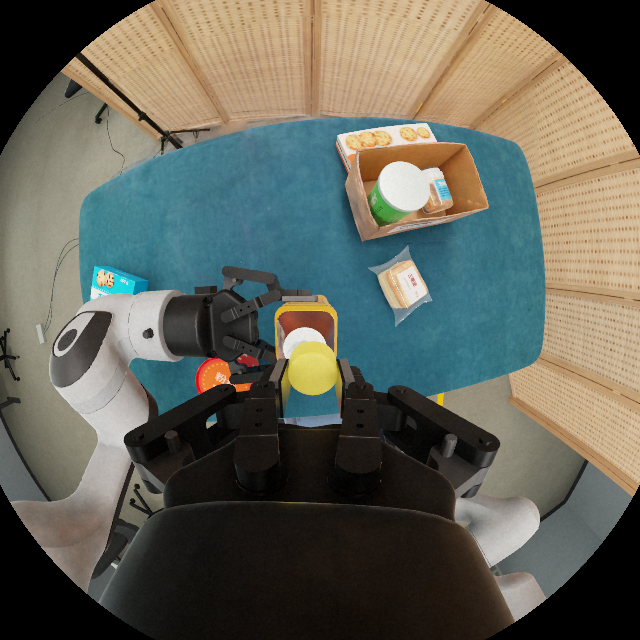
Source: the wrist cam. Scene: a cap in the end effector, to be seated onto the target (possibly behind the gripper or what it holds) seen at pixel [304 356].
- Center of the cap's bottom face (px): (312, 362)
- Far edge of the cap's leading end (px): (311, 381)
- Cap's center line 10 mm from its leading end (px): (312, 369)
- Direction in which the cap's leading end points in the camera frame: [-0.03, -0.32, 0.95]
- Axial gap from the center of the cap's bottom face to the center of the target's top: 6 mm
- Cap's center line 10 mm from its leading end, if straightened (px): (312, 367)
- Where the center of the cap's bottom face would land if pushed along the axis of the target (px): (312, 359)
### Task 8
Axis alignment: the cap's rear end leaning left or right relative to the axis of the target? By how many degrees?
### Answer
1° right
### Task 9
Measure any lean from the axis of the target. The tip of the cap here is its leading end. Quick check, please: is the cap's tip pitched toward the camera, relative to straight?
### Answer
Yes
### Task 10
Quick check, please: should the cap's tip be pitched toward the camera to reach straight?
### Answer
No
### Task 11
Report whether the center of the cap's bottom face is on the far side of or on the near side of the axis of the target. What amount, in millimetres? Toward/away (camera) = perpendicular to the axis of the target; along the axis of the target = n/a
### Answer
2 mm to the far side
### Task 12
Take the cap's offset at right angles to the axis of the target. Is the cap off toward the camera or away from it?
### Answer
away
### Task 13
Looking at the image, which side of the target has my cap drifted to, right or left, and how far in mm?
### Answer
Right, 6 mm
